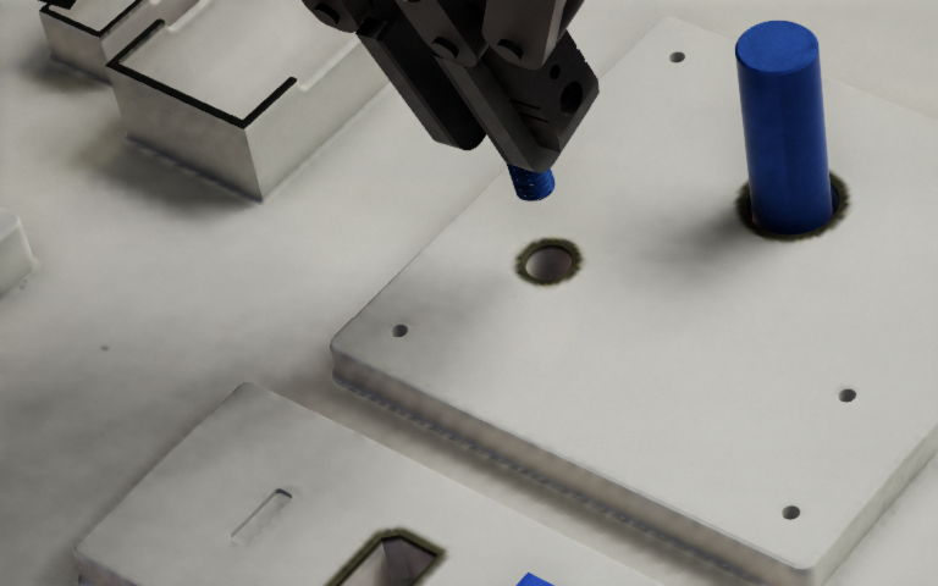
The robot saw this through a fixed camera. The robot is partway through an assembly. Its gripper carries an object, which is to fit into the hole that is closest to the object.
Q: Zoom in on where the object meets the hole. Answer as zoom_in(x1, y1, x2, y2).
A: zoom_in(450, 150, 610, 310)
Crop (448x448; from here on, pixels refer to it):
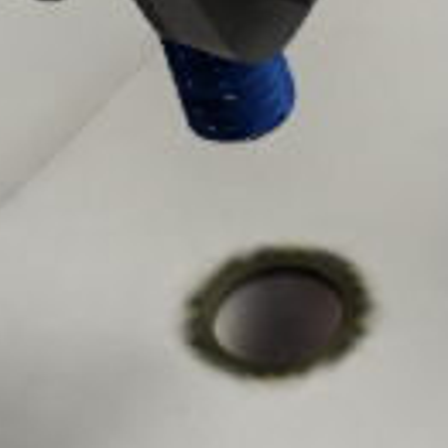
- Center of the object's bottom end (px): (242, 108)
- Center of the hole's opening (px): (277, 312)
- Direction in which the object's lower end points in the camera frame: [0.23, 0.69, 0.68]
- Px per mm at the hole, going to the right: 14.5
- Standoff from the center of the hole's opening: 17.7 mm
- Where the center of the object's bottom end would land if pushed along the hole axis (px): (274, 295)
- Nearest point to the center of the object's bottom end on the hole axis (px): (245, 125)
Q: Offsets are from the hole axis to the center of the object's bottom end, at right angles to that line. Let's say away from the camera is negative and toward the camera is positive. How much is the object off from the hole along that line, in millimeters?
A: -1.7 mm
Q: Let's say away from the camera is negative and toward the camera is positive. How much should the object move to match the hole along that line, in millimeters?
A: +1.7 mm
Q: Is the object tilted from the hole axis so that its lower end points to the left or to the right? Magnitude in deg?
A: 6° right
